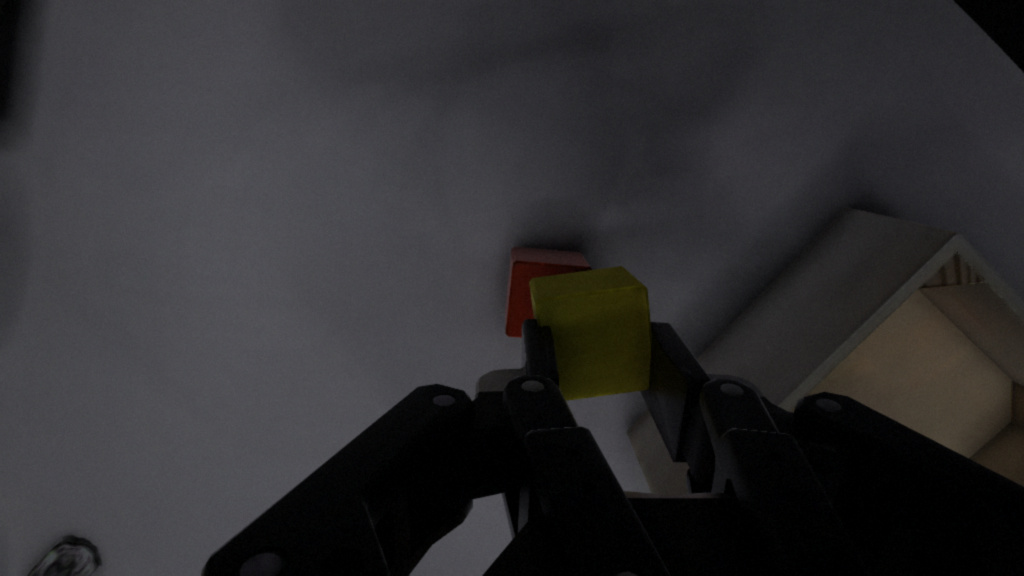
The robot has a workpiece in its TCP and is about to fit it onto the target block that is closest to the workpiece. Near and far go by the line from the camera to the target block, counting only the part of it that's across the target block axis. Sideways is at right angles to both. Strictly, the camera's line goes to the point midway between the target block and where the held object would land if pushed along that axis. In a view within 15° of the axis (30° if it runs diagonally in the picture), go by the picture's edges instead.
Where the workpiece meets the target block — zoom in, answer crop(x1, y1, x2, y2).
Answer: crop(450, 170, 710, 430)
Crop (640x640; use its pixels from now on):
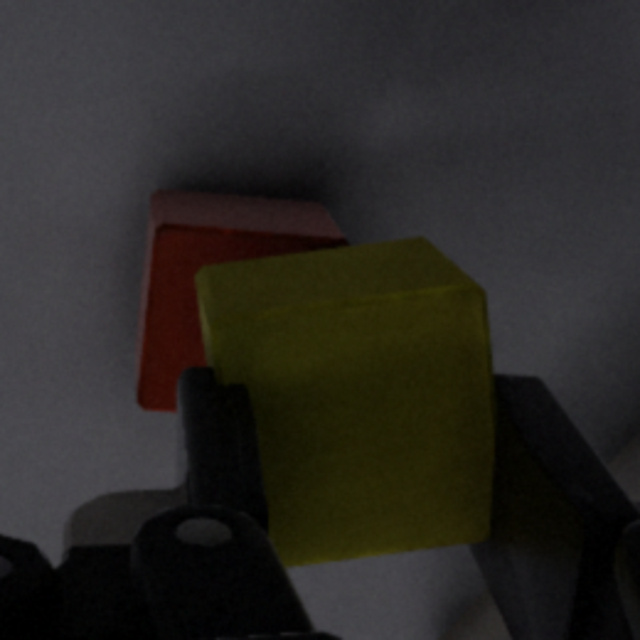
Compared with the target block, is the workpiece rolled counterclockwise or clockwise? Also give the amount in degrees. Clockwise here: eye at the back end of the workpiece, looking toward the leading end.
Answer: Counterclockwise, 13°
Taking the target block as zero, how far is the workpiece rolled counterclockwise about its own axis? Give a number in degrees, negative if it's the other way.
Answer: +13
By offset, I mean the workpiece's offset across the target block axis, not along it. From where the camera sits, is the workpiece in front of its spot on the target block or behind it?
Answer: in front
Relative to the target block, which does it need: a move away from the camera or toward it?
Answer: away
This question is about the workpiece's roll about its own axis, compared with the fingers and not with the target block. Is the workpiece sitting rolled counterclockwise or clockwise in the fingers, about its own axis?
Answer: Counterclockwise
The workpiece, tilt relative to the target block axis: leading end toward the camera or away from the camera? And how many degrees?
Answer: Away, 1°
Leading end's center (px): (324, 363)
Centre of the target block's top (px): (242, 327)
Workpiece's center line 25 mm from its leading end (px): (357, 424)
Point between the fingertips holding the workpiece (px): (354, 442)
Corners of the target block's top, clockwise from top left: (153, 222), (353, 239), (329, 427), (135, 411)
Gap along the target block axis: 31.2 mm
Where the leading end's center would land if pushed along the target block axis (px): (296, 300)
